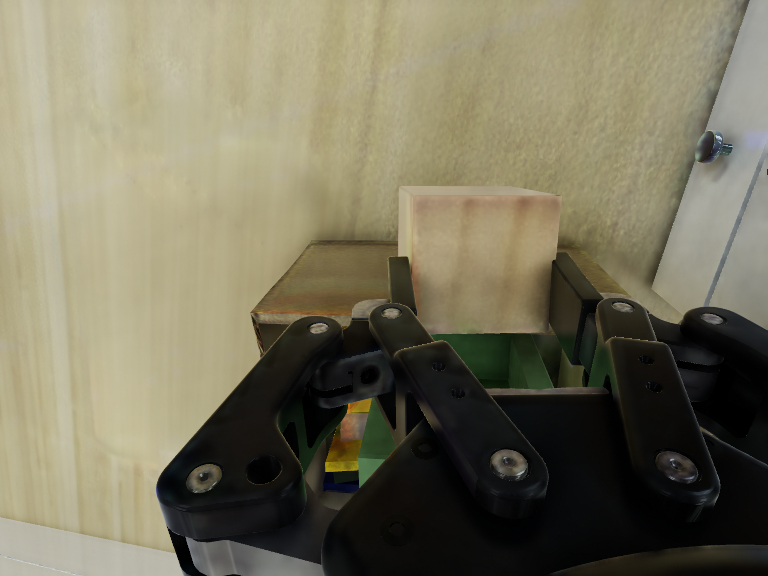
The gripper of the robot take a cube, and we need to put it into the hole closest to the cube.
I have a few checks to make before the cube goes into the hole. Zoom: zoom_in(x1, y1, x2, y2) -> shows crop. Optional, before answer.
zoom_in(350, 150, 720, 520)
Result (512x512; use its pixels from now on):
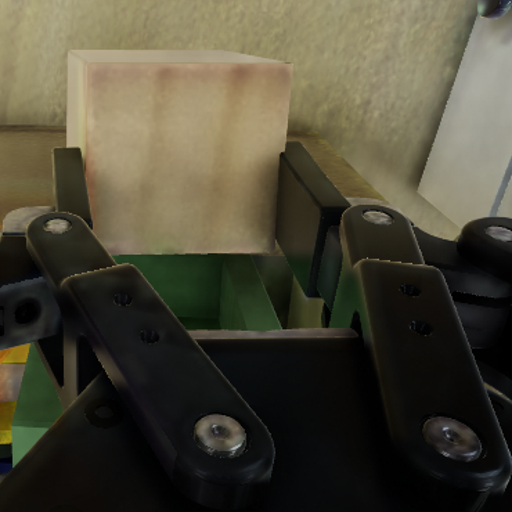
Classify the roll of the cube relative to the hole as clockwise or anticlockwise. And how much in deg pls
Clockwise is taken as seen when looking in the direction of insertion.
anticlockwise, 9 degrees
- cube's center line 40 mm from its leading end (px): (164, 79)
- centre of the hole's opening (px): (155, 291)
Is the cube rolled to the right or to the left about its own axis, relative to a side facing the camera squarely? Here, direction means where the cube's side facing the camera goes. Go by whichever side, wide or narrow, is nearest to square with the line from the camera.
right
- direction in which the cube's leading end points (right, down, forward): [0.00, 0.97, 0.26]
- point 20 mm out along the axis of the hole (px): (157, 232)
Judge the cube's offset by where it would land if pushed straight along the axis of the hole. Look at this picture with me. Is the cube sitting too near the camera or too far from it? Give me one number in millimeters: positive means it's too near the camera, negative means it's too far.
+11.7 mm
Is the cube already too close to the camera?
Yes
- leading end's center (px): (157, 222)
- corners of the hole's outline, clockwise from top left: (81, 253), (223, 257), (251, 341), (70, 333)
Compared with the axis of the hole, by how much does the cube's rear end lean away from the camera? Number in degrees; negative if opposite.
5
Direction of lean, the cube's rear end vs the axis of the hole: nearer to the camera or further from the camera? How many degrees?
further, 5 degrees
